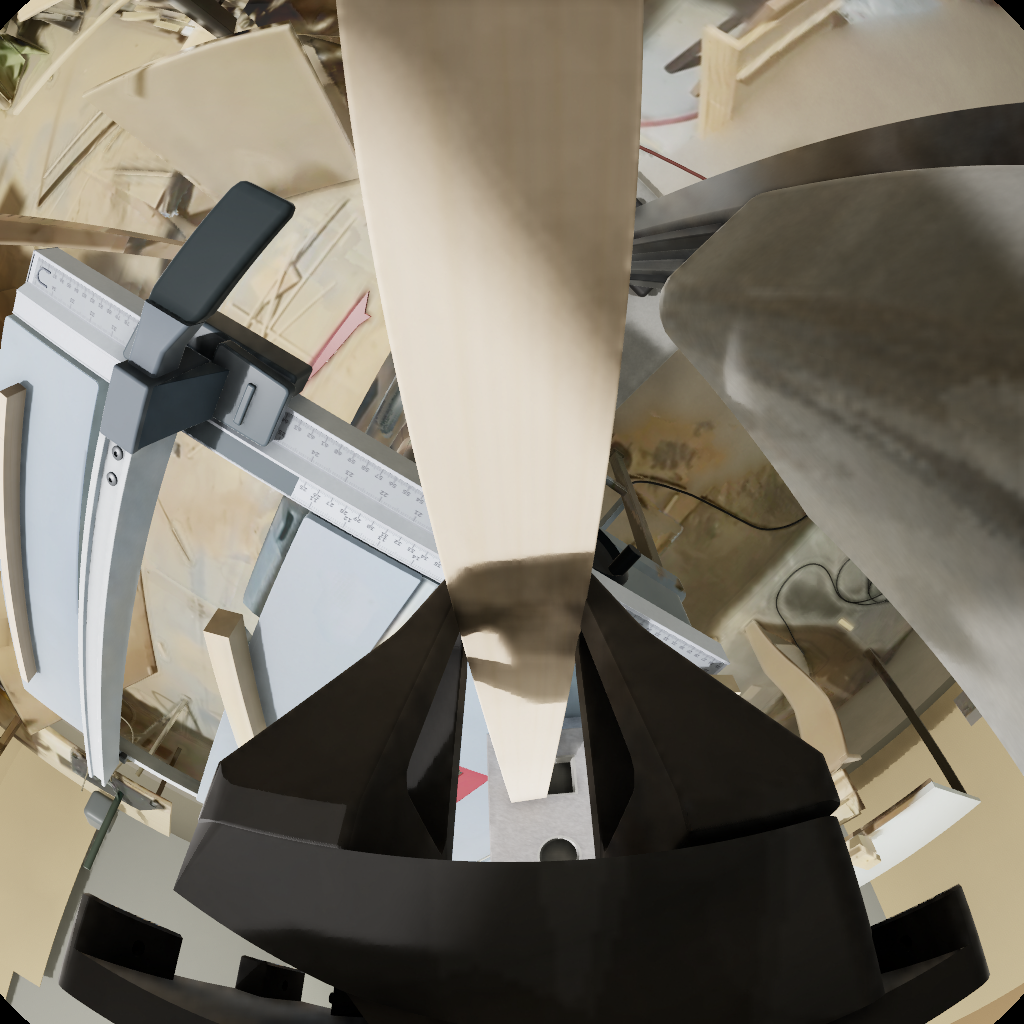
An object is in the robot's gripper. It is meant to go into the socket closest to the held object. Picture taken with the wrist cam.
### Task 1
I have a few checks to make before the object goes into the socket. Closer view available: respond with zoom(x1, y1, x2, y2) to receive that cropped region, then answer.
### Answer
zoom(470, 720, 630, 880)
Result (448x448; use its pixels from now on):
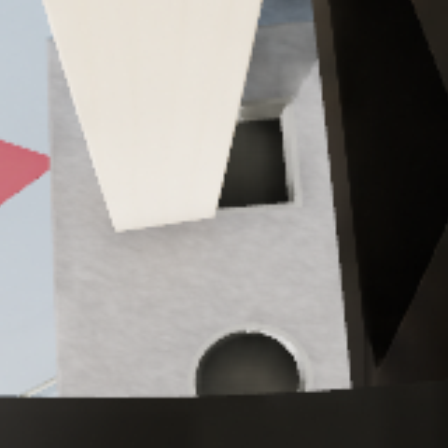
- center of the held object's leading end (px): (158, 181)
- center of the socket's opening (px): (234, 157)
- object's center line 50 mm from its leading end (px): (156, 148)
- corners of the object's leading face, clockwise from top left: (102, 146), (200, 131), (215, 216), (115, 231)
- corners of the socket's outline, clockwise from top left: (173, 111), (286, 102), (295, 202), (180, 211)
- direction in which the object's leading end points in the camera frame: [0.04, 0.66, 0.75]
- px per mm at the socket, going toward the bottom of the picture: 3.6
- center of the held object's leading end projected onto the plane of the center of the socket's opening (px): (158, 181)

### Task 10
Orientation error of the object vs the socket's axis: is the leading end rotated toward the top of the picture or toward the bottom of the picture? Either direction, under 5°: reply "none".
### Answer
none

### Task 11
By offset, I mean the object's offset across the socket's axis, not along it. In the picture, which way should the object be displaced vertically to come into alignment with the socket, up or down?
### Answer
Up

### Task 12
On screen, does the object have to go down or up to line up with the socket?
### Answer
Up

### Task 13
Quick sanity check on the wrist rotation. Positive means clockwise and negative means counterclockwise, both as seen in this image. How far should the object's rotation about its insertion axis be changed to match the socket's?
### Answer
5.6°
